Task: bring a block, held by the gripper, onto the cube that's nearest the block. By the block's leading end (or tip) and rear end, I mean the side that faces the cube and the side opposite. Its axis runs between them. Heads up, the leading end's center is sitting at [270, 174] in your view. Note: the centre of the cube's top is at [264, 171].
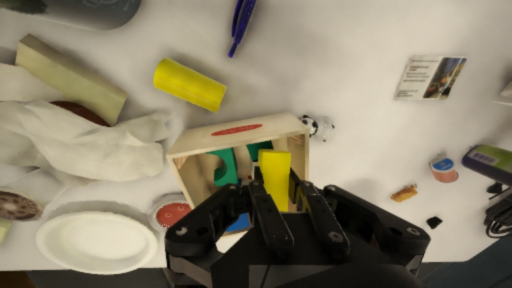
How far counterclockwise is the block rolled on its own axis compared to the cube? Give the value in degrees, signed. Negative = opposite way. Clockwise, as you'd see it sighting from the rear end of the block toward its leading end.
-3

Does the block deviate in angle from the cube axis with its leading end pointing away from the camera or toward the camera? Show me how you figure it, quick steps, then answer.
If it were straight, the block would be seen about 41° from end-on
It's seen about 17° from end-on
Its rear end leans 41 - 17 = 24° toward the camera, so its leading end points away from the camera
=> away

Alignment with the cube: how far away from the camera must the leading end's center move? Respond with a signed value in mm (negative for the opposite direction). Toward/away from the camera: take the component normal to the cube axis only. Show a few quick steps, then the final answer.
Leading end at [270, 174], cube at [264, 171]
Gap along the axis ≈ 14.3 mm
Pushed straight on, it lands at [267, 167]
Its miss has a component of 2.4 px toward the camera
Scale that way ≈ 0.63 px/mm
Offset = 2.4 / 0.63 = 3.8 mm
=> 3.8

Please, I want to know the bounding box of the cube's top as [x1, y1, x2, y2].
[252, 160, 277, 181]

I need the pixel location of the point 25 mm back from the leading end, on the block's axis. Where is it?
[273, 181]

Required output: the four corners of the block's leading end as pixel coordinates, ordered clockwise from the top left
[258, 149], [283, 149], [281, 199], [256, 199]

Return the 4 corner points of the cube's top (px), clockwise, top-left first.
[252, 161], [277, 160], [275, 179], [252, 181]

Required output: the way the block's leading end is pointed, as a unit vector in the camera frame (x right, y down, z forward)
[-0.06, -0.06, 1.00]

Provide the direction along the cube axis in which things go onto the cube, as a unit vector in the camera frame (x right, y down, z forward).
[-0.15, -0.45, 0.88]

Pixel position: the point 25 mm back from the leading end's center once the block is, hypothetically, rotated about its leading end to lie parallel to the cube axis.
[275, 190]
